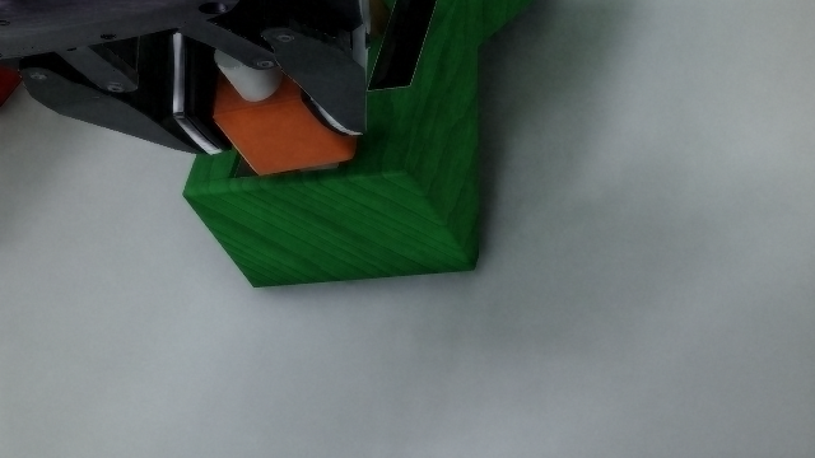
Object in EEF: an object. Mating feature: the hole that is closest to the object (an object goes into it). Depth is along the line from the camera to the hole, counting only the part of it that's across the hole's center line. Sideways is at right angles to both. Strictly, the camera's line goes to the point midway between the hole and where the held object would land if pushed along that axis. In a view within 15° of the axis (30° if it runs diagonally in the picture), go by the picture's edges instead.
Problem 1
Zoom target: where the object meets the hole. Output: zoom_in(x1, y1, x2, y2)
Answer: zoom_in(170, 0, 450, 280)
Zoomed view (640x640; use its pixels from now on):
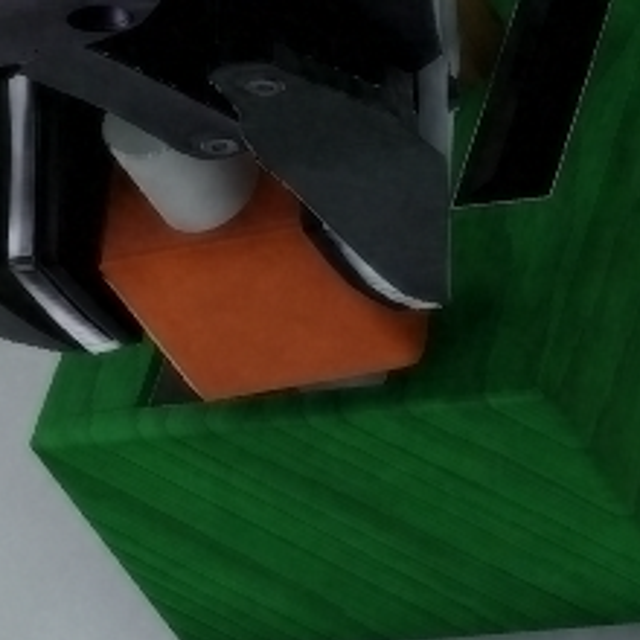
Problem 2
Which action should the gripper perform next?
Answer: Tilt the object's rear end 6° farther from the camera, pivoting on its bottom. Turn it 7° clockwise, as seen from its rear end. Move the object 2.5 mm left and 8.3 mm farther from the camera. Then slide it straight in.
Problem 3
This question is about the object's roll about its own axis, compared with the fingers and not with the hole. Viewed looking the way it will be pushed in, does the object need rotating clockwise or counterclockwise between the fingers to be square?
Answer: clockwise
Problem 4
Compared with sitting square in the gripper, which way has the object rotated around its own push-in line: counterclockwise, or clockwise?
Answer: It has rotated counterclockwise, by 3 degrees.
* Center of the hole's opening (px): (283, 324)
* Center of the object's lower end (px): (322, 333)
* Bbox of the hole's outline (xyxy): [139, 243, 427, 405]
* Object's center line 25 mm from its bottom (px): (205, 181)
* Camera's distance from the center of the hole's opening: 63.8 cm
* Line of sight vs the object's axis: 44°
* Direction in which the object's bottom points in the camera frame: [0.40, 0.53, 0.75]
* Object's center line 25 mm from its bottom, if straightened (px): (199, 160)
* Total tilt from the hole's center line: 6°
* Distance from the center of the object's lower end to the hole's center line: 8.7 mm
